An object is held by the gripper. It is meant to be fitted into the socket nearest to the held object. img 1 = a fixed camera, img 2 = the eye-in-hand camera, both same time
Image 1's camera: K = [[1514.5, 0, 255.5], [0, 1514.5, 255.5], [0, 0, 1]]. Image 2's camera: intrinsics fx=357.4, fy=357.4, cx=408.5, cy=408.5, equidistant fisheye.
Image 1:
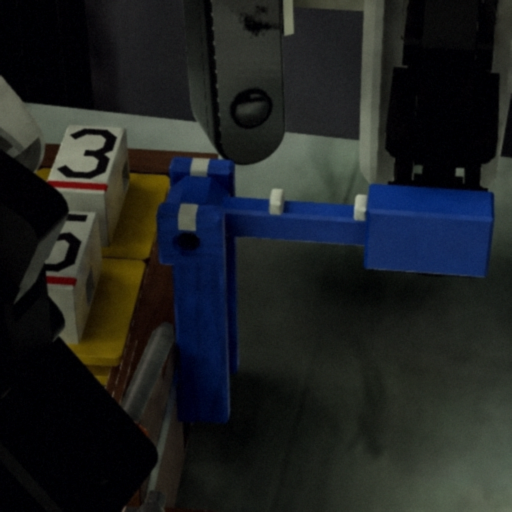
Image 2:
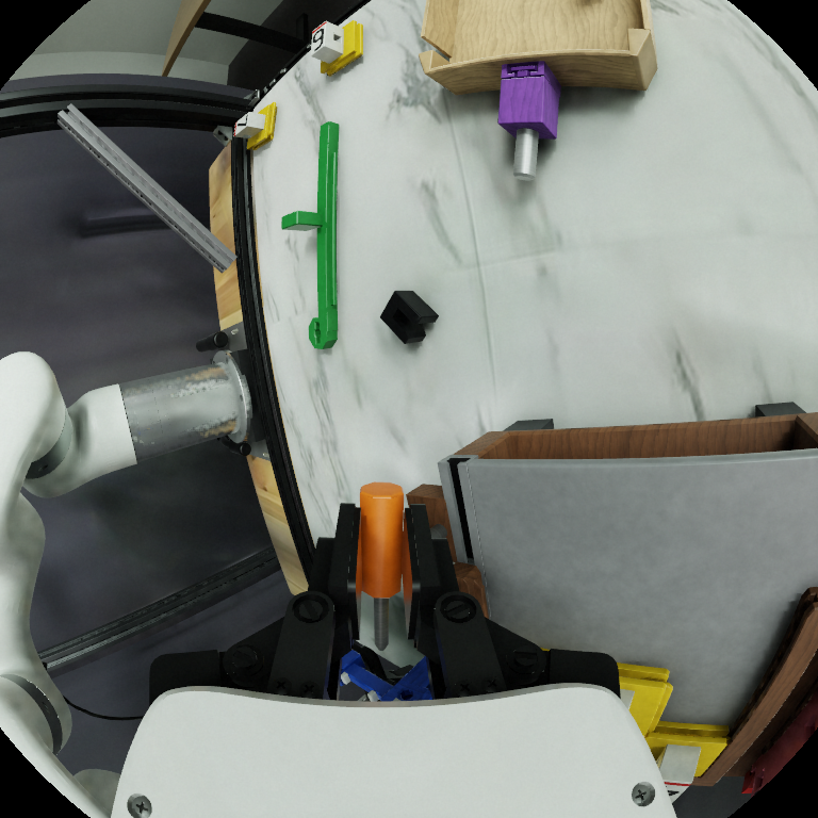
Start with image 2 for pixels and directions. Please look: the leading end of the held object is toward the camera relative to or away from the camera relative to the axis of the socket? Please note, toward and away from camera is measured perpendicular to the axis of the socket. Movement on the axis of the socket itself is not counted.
toward
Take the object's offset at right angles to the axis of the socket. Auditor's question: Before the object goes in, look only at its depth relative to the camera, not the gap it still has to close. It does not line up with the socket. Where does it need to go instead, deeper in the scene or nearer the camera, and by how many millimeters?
Deeper in the scene, 0.9 mm
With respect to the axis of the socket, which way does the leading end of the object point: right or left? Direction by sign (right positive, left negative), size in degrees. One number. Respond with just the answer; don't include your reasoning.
-13.2
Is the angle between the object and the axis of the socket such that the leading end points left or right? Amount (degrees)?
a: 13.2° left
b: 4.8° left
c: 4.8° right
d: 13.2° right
a
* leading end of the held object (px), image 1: (168, 325)
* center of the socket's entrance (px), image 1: (188, 243)
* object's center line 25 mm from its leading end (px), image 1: (136, 398)
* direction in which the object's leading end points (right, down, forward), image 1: [0.29, -0.72, 0.63]
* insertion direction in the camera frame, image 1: [0.12, -0.62, 0.77]
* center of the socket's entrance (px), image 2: (406, 693)
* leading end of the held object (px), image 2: (381, 648)
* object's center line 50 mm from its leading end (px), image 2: (381, 557)
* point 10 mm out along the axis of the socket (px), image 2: (401, 682)
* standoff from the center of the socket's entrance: 39.0 mm
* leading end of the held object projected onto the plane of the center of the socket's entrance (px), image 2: (400, 696)
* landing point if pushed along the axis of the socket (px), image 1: (190, 235)
